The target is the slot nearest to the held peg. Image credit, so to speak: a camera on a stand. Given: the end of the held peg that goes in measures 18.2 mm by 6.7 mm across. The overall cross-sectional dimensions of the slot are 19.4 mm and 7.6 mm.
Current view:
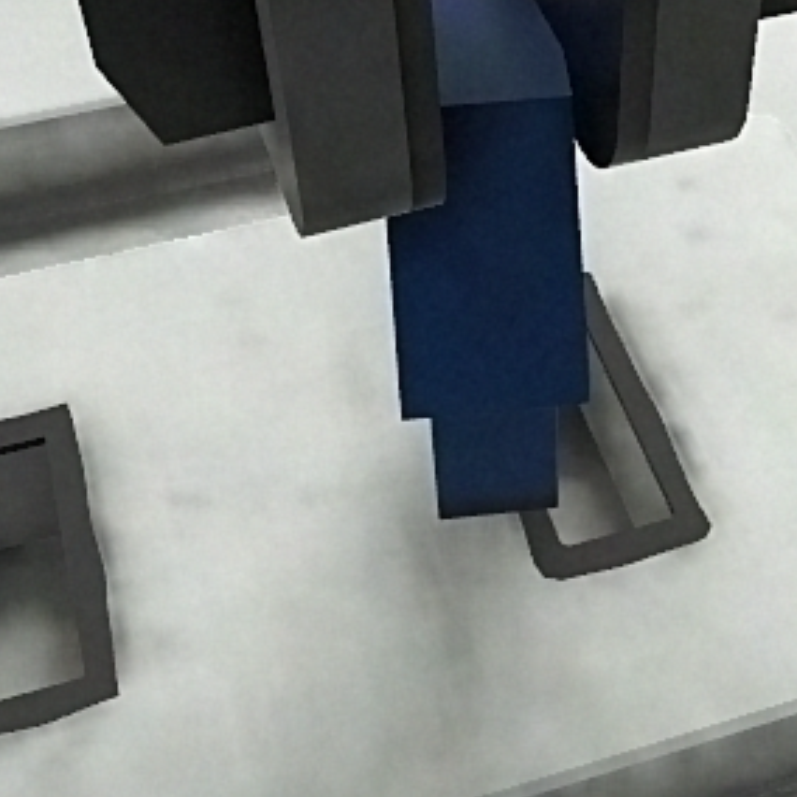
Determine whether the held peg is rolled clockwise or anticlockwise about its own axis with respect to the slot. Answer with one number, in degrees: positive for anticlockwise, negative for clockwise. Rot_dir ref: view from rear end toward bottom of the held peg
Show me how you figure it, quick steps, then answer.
Across its bottom, its midline runs from (427,397) to (539,387)
Matched to the slot, that would run from (429,406) to (537,379)
So it's rolled about 12° clockwise
So: -12

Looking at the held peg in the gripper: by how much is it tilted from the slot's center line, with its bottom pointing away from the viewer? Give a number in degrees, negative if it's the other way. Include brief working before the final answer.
Bottom at (484,392)
20 mm back along its center line: (471,134)
If it were straight, that would be at (475,139)
The difference has a component of 4.8 px away from the viewer
At about 12.77 px/mm, that's 4.8 / 12.77 = 0.4 mm
Its rear end leans asin(0.4 / 20) = 1° that way, so its bottom points toward the viewer
So: -1

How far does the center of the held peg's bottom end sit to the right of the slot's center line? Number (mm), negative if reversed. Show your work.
Bottom at (484,392), slot at (569,416)
Gap along the axis ≈ 7.7 mm
Pushed straight in, it lands at (486,473)
Its miss has a component of 83.5 px to the left
Scale that way ≈ 15.75 px/mm
Offset = 83.5 / 15.75 = 5.3 mm
So: -5.3

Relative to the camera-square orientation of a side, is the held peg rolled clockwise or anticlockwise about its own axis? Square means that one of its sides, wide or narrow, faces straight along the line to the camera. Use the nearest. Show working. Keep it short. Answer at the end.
Across its bottom, its midline runs from (427,397) to (539,387)
Square to the camera, that would run from (427,395) to (540,389)
So it's rolled about 3° anticlockwise
So: anticlockwise

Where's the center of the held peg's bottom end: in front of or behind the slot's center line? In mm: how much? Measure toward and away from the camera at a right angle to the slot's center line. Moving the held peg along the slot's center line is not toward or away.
4.5 mm in front

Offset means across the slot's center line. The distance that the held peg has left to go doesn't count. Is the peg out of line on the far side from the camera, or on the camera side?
On the camera side, 4.5 mm.

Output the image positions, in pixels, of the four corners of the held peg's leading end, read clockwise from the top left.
(417,290), (523,280), (558,507), (439,519)

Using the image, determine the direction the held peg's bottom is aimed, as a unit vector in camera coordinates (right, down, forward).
[-0.02, 0.72, 0.69]

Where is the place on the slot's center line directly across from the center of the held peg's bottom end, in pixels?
(571,336)

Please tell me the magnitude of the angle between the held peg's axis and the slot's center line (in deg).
1
